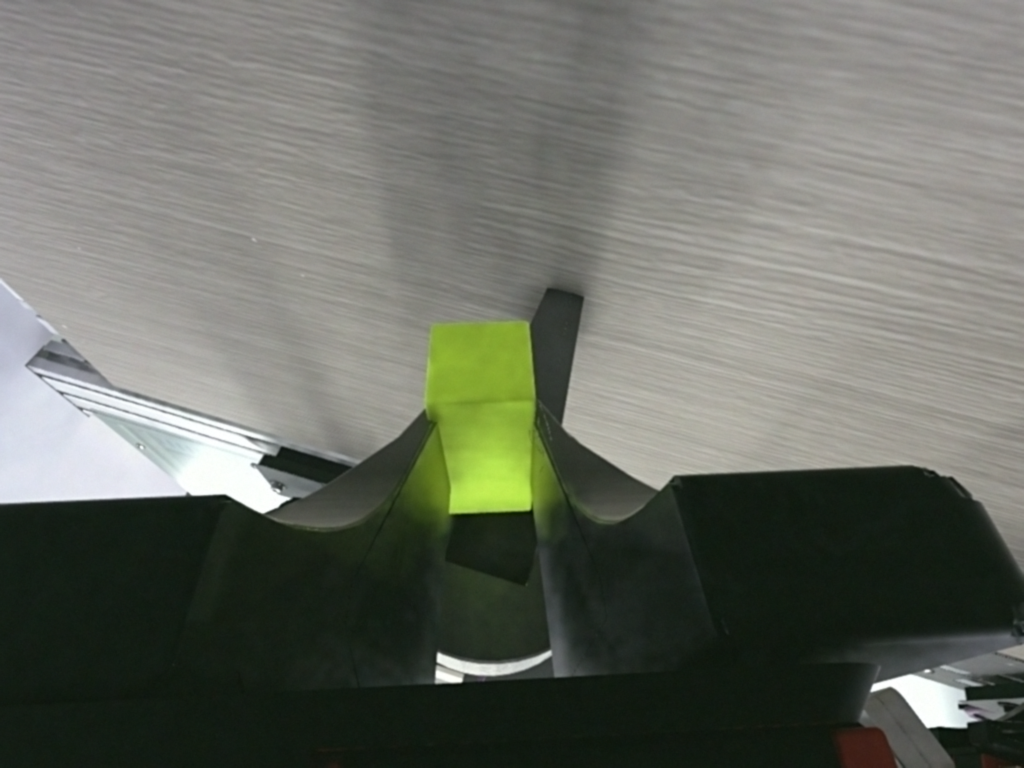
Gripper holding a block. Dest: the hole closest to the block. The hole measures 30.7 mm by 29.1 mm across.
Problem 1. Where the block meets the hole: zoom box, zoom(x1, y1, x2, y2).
zoom(290, 310, 670, 690)
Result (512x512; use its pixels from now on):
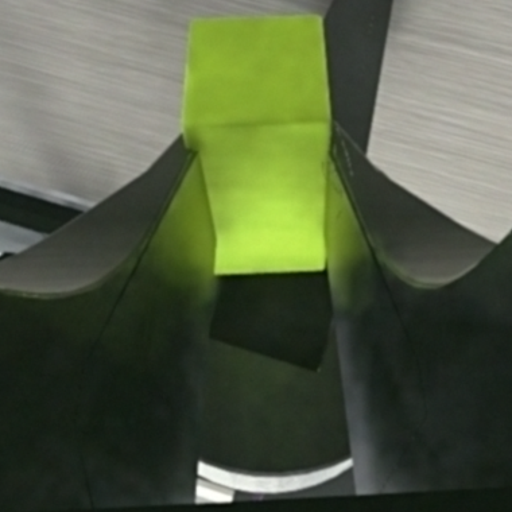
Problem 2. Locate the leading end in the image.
(267,221)
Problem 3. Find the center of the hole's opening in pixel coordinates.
(274,282)
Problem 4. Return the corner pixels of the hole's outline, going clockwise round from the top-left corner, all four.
(234,202), (356,237), (320,373), (186,331)
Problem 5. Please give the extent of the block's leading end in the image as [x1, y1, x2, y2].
[211, 172, 325, 276]
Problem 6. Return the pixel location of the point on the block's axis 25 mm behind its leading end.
(262,154)
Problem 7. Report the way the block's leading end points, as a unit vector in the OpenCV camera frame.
[0.01, 0.66, 0.75]
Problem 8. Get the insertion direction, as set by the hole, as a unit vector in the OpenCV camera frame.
[-0.06, 0.53, 0.84]
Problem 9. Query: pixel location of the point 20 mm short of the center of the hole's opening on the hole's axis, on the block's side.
(277,249)
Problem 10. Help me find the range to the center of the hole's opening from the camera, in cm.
16.3 cm
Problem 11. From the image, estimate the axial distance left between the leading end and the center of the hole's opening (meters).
0.0027
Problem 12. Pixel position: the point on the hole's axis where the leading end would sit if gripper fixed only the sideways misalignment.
(275,278)
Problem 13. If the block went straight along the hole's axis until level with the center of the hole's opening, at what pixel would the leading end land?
(267,226)
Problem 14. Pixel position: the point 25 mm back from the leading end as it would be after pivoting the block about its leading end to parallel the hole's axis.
(270,171)
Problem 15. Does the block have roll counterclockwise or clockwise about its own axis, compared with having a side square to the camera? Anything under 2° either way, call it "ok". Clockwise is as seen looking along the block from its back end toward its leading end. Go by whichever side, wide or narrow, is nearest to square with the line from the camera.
Clockwise
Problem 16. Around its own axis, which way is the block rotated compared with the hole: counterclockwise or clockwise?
Counterclockwise
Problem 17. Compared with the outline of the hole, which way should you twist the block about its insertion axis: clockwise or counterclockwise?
Twist it clockwise.
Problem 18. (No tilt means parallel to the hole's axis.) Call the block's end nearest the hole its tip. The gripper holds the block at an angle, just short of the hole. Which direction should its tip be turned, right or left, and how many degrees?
Left, 4 degrees
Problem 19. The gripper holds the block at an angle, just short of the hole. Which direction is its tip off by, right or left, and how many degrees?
Right, 4 degrees
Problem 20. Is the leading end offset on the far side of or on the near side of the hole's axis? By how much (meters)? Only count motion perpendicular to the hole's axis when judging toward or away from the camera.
0.0129 m to the far side
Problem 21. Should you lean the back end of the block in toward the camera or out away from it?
toward
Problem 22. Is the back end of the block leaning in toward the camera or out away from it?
away
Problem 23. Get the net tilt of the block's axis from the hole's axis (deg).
10
